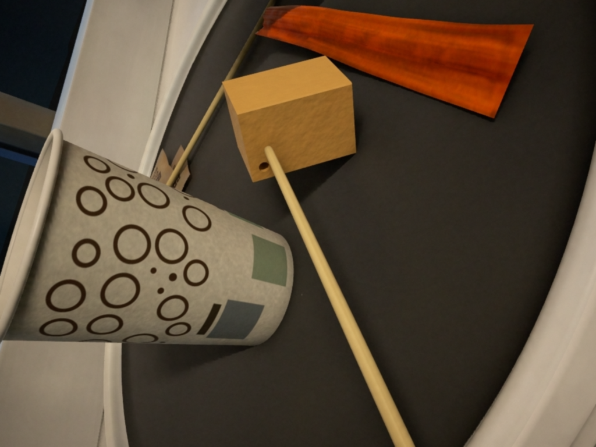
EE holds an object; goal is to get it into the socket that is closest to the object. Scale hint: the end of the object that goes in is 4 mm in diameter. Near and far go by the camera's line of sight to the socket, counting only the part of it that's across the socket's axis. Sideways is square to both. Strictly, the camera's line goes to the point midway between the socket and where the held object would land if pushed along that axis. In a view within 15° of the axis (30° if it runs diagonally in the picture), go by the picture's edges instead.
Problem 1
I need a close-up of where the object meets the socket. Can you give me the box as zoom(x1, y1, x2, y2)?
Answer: zoom(220, 100, 320, 200)
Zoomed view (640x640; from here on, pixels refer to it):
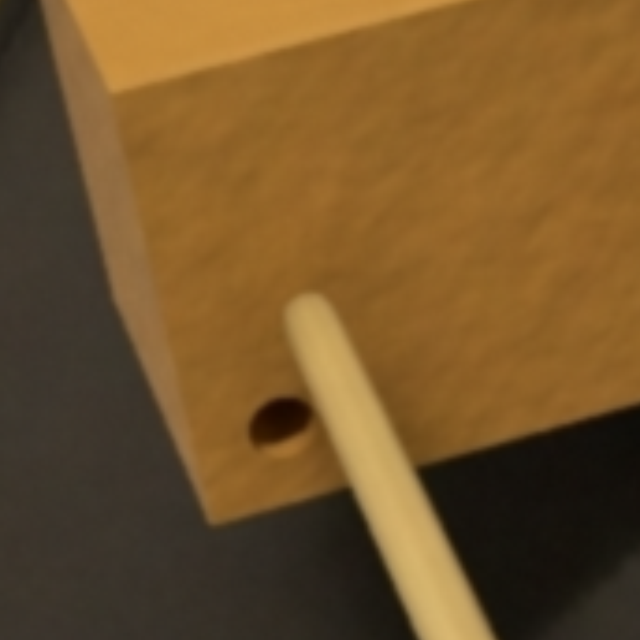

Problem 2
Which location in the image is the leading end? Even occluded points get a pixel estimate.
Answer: (304, 306)

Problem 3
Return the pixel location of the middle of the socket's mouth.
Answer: (283, 427)

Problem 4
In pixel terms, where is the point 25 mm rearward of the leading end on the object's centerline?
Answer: (424, 567)

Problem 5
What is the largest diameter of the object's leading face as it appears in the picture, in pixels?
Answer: 55 px

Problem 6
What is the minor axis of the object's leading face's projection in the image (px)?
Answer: 41 px

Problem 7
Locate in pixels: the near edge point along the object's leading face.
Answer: (294, 288)

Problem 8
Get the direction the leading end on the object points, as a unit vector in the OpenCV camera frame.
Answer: [-0.33, -0.72, 0.62]

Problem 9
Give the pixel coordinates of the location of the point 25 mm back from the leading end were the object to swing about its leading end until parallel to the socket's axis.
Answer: (410, 512)

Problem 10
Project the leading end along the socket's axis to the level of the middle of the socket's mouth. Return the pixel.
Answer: (297, 293)

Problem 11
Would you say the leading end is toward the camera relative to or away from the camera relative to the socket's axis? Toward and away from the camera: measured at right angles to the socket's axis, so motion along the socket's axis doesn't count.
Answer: toward

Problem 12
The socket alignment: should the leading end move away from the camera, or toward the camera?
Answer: away

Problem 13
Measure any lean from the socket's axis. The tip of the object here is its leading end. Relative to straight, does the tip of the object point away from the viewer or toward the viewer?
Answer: toward

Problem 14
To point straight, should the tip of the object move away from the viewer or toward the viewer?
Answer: away
